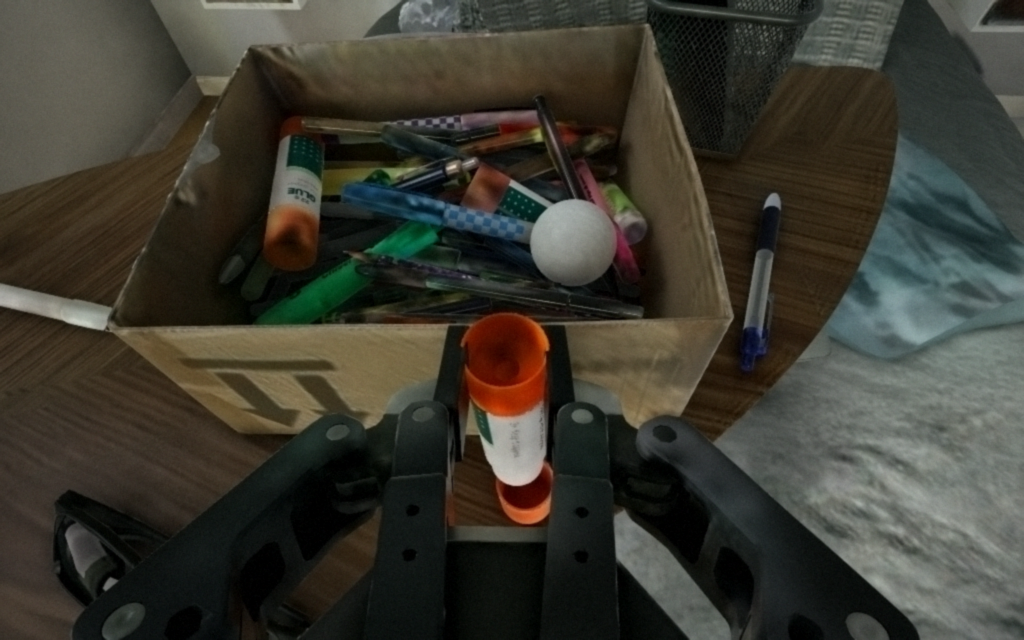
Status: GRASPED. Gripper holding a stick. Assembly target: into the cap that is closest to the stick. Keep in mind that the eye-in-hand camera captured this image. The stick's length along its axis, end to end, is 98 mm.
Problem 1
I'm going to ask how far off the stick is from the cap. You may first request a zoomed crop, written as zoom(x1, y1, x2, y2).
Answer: zoom(410, 360, 600, 550)
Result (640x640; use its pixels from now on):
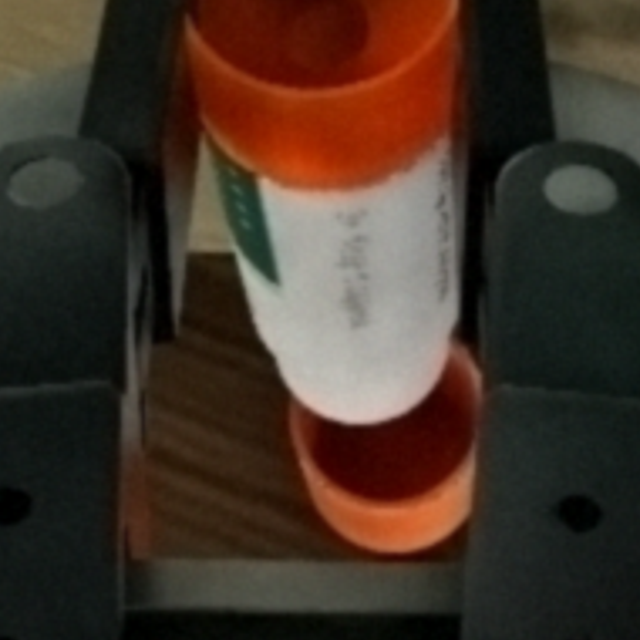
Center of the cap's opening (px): (388, 408)
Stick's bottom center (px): (361, 335)
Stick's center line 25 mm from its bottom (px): (353, 268)
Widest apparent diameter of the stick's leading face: 176 px
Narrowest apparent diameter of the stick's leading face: 172 px
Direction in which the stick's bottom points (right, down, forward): [0.05, 0.55, 0.83]
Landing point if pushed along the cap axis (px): (363, 347)
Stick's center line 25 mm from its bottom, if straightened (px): (350, 265)
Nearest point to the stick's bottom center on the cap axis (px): (386, 396)

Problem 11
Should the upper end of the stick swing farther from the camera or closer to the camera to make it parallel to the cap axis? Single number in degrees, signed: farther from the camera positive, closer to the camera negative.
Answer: 1

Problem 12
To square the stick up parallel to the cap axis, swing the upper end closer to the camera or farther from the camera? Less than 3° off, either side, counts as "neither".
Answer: neither

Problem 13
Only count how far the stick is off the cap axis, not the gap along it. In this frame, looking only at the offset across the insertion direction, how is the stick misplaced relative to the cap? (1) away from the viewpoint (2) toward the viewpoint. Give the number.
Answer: 1

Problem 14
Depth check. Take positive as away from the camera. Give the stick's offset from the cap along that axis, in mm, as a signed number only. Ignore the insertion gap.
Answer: +9

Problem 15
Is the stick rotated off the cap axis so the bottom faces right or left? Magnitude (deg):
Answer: 1° left
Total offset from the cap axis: 9 mm
